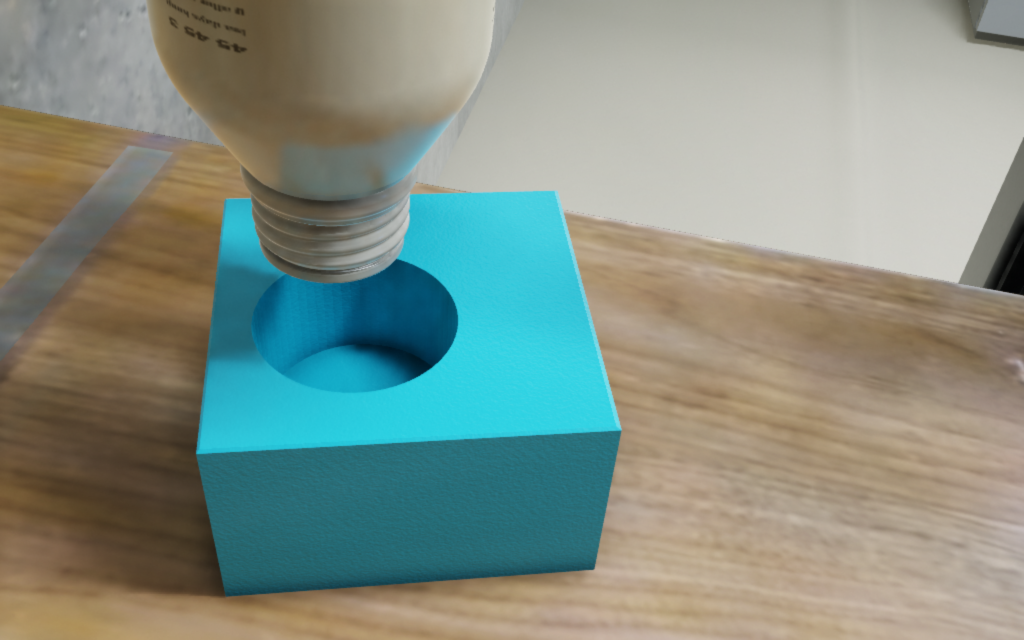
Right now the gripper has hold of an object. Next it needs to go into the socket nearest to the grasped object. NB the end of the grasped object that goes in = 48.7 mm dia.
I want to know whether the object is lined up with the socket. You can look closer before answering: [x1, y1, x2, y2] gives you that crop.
[10, 10, 580, 580]
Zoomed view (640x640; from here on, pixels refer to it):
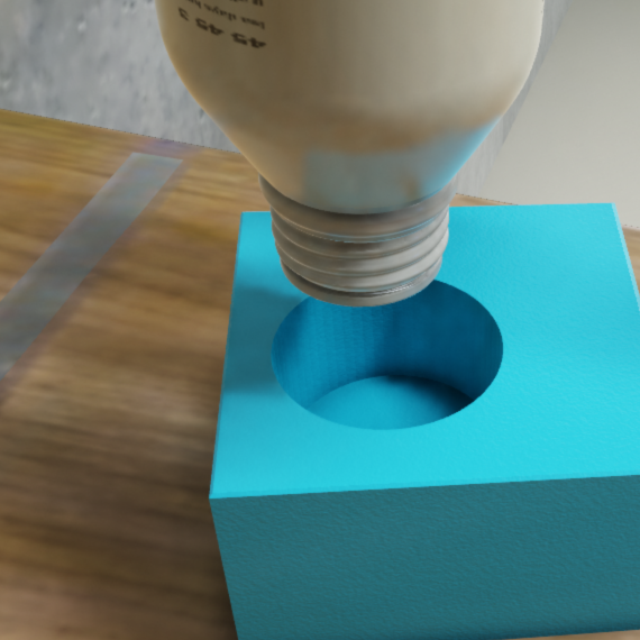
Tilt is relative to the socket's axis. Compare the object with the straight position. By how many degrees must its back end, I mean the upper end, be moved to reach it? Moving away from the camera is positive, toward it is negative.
-1.6°
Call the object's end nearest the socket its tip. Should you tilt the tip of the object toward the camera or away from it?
away
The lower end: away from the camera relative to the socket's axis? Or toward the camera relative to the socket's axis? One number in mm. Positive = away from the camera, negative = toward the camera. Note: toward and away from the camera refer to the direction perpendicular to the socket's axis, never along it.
-1
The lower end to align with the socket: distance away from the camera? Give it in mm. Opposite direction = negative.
1
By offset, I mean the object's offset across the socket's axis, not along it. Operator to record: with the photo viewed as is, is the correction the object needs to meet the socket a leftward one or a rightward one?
Rightward
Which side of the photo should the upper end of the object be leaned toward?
The left.
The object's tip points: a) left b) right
a
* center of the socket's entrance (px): (388, 346)
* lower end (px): (362, 258)
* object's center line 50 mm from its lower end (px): (355, 35)
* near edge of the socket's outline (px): (393, 429)
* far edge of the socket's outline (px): (383, 274)
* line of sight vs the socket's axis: 47.5°
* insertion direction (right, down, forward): [-0.06, 0.74, 0.67]
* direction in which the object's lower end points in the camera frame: [-0.08, 0.76, 0.65]
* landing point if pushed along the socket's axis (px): (368, 350)
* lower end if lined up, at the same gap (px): (384, 254)
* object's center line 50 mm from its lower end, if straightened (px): (348, 38)
